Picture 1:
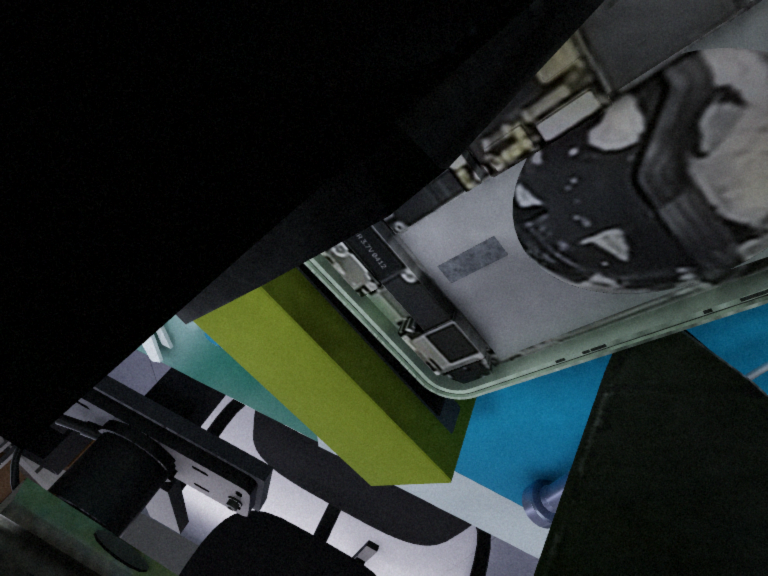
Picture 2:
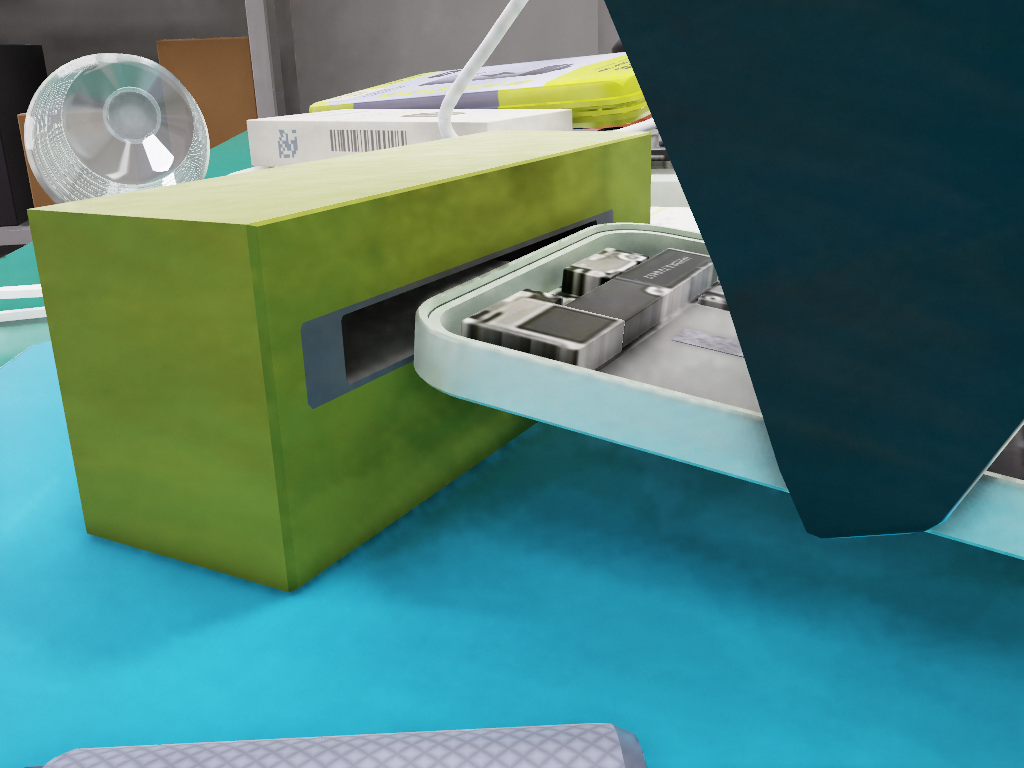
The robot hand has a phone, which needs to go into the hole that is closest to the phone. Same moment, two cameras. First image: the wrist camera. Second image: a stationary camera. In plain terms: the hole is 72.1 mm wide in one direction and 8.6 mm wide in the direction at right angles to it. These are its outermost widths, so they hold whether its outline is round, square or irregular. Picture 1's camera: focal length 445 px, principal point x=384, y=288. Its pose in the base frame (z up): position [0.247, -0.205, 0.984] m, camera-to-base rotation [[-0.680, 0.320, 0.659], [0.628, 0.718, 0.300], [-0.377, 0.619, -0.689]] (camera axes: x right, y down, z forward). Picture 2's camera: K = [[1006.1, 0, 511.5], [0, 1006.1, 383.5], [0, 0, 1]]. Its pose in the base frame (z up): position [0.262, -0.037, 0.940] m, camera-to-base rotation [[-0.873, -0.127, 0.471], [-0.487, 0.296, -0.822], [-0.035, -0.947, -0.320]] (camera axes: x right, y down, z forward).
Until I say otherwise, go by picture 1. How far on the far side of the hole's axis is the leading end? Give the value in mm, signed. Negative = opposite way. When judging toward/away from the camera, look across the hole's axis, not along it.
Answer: -1.6
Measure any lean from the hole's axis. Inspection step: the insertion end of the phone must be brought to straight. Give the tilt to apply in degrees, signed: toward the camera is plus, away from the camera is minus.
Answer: -6.1°
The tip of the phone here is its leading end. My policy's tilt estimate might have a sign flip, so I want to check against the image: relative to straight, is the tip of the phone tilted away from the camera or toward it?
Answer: The tip is tilted toward the camera.
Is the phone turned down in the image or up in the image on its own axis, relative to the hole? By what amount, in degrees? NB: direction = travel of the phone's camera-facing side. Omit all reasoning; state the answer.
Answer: 1.0° down
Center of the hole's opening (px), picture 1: x=368, y=324
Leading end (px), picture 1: x=367, y=317
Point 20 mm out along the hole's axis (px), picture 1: x=420, y=302
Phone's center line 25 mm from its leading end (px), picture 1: x=438, y=280
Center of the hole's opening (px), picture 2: x=495, y=286
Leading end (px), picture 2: x=516, y=280
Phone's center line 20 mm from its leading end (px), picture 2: x=641, y=308
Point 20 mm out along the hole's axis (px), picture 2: x=620, y=298
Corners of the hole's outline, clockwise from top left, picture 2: x=340, y=316, x=597, y=219, x=597, y=267, x=346, y=385
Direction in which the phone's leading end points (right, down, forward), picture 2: [-0.88, -0.24, 0.42]
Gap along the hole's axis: 2.2 mm
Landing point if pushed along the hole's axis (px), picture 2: x=503, y=279
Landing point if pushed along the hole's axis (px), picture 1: x=361, y=320
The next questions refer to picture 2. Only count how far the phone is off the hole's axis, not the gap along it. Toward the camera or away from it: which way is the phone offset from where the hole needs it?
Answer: Away
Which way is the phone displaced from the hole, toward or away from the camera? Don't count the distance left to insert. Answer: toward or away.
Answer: away
